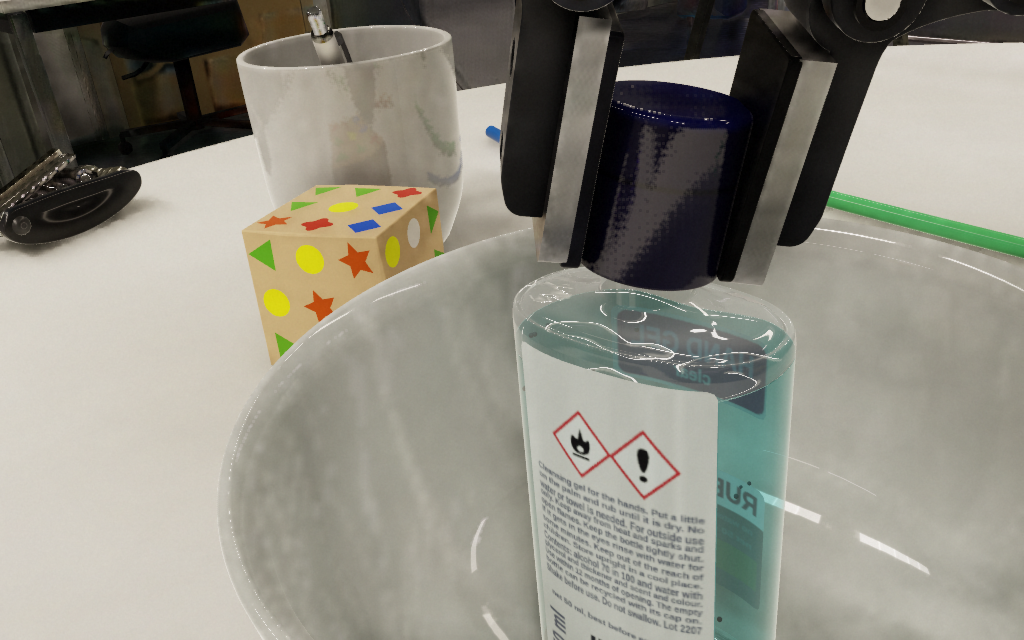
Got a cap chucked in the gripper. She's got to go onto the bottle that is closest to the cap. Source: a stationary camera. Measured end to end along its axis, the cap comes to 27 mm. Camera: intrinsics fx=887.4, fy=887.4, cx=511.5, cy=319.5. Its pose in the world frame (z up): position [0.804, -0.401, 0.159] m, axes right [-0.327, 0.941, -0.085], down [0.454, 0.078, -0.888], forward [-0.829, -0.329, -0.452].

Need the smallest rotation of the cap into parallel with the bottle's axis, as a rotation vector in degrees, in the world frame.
[10, 3, 0]
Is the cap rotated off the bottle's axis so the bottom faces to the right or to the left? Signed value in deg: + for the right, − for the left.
-10.8
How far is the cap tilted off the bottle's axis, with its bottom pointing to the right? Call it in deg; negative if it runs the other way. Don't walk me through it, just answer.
-10.8
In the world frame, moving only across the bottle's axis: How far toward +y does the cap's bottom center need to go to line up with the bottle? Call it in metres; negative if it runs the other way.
0.0000
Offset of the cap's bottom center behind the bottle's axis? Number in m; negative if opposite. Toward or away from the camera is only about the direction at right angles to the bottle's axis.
0.0005
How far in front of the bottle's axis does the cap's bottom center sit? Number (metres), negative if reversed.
-0.0005
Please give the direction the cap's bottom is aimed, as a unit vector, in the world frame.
[0.05, -0.18, -0.98]
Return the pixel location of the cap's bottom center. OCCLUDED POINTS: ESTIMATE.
(645, 259)
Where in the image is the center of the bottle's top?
(645, 288)
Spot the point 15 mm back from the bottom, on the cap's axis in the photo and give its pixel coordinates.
(661, 172)
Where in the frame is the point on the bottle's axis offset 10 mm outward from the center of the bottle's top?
(644, 231)
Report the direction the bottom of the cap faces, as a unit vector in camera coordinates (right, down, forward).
[-0.10, 0.88, 0.46]
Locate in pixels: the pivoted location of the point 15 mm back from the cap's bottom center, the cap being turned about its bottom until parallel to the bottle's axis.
(643, 171)
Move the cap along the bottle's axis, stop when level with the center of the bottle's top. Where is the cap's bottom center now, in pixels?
(645, 286)
